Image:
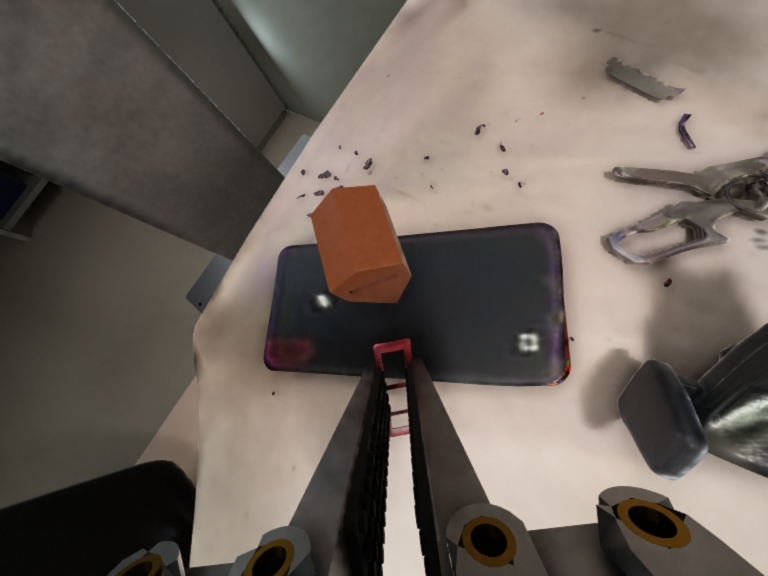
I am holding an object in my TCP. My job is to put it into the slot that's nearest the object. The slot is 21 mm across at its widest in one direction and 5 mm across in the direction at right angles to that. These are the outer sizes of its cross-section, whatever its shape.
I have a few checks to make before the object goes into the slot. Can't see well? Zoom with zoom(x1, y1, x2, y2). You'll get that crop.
zoom(240, 230, 500, 490)
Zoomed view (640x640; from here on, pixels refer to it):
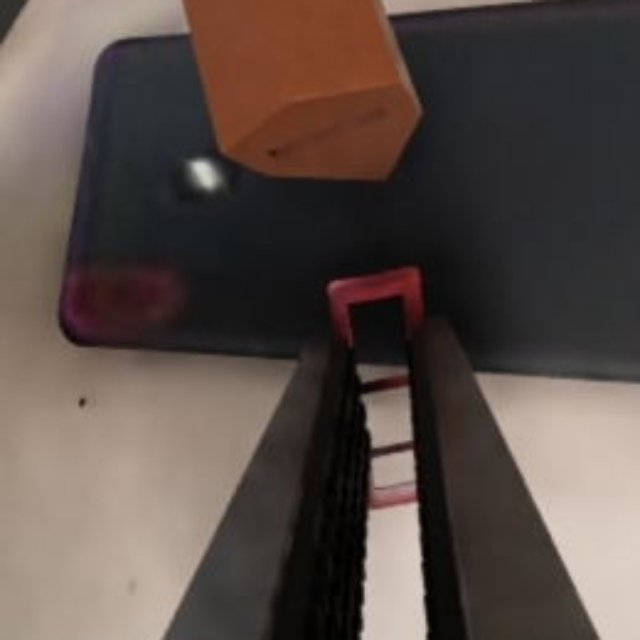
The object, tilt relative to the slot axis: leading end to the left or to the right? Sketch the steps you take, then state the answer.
Leading end at (371, 273)
30 mm back along its center line: (404, 446)
If it were straight, that would be at (427, 452)
The difference has a component of 20.7 px to the left
At about 5.99 px/mm, that's 20.7 / 5.99 = 3.5 mm
Its tail end leans asin(3.5 / 30) = 7° that way, so its leading end points to the right
Final answer: right
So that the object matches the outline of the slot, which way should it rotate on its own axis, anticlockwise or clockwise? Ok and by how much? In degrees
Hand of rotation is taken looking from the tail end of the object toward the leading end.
anticlockwise, 6°
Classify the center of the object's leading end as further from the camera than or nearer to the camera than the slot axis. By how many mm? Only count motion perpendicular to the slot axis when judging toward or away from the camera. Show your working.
Leading end at (371, 273), slot at (326, 133)
Gap along the axis ≈ 22.9 mm
Pushed straight in, it lands at (335, 155)
Its miss has a component of 23.5 px further from the camera
Scale that way ≈ 1.82 px/mm
Offset = 23.5 / 1.82 = 12.9 mm
Final answer: further, 12.9 mm
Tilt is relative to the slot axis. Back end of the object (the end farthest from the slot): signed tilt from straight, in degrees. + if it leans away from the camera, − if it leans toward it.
14°
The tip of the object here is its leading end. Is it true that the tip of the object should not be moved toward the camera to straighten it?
Yes
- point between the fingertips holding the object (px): (388, 392)
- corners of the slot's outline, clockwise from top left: (265, 152), (380, 106), (387, 115), (277, 159)
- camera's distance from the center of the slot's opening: 11.4 cm
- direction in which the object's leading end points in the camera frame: [-0.18, -0.98, 0.09]
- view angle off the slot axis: 70°
